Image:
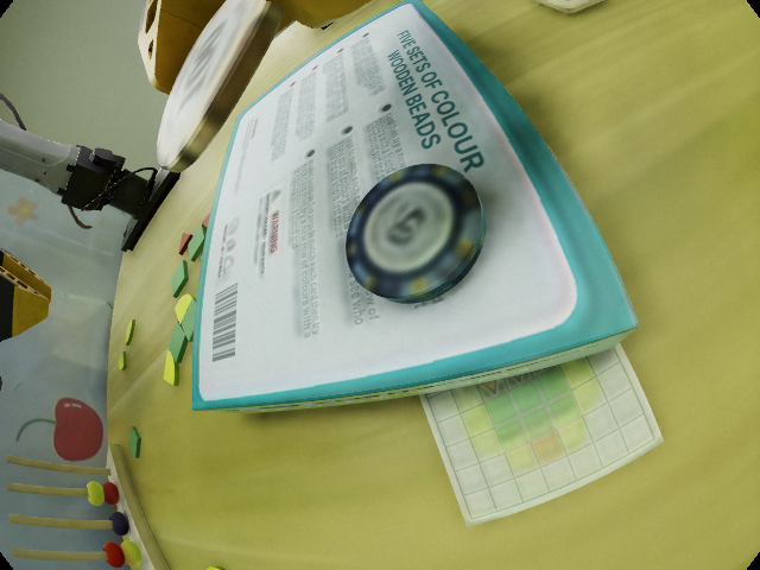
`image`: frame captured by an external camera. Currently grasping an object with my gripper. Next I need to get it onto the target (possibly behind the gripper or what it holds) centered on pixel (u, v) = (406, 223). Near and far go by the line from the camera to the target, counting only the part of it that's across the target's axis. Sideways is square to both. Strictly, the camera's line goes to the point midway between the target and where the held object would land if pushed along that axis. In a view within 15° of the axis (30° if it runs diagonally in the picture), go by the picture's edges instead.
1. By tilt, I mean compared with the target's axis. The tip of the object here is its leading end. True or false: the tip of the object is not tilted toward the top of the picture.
False

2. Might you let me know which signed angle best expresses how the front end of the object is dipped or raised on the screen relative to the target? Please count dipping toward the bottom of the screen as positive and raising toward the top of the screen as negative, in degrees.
-12.0°

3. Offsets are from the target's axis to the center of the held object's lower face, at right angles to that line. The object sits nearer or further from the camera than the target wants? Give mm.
Further, 10 mm.
